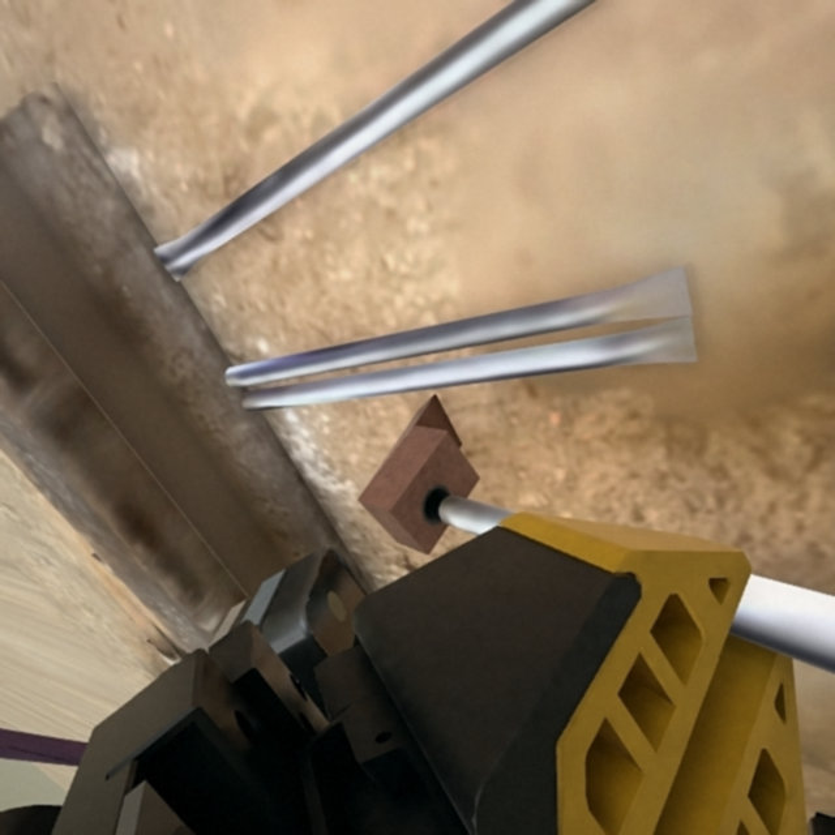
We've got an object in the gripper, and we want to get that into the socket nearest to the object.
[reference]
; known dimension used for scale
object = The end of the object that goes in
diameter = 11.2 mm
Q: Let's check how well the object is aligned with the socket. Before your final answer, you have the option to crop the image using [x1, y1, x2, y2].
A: [400, 420, 560, 580]
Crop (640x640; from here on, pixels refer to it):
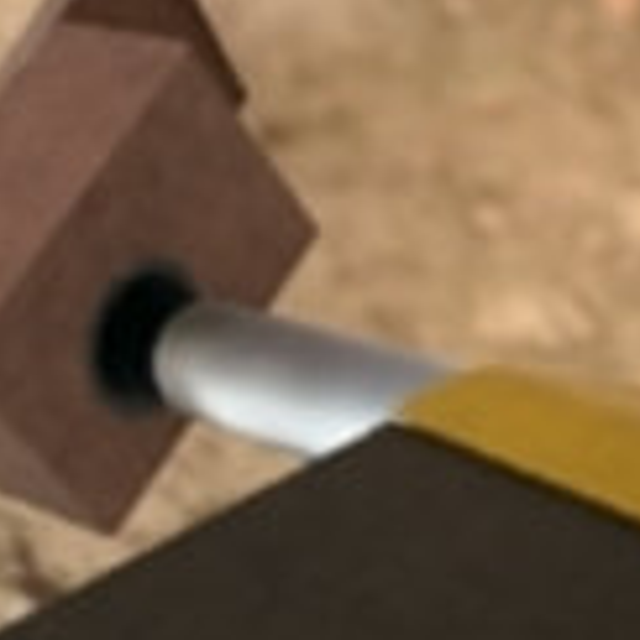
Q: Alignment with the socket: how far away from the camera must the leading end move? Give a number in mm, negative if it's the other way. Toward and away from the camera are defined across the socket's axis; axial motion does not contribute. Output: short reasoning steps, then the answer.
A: Leading end at [208, 359], socket at [147, 338]
Gap along the axis ≈ 10.6 mm
Pushed straight in, it lands at [132, 336]
Its miss has a component of 15.1 px nearer to the camera
Scale that way ≈ 7.13 px/mm
Offset = 15.1 / 7.13 = 2.1 mm
So: 2.1
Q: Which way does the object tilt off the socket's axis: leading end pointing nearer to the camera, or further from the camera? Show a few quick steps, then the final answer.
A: Leading end at [208, 359]
30 mm back along its center line: [361, 408]
If it were straight, that would be at [457, 435]
The difference has a component of 80.4 px nearer to the camera
At about 7.42 px/mm, that's 80.4 / 7.42 = 10.8 mm
Its rear end leans asin(10.8 / 30) = 21° that way, so its leading end points further from the camera
So: Further
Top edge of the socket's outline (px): [167, 272]
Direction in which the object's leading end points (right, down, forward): [-0.36, 0.01, 0.93]
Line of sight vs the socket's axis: 46°
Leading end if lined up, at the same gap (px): [223, 361]
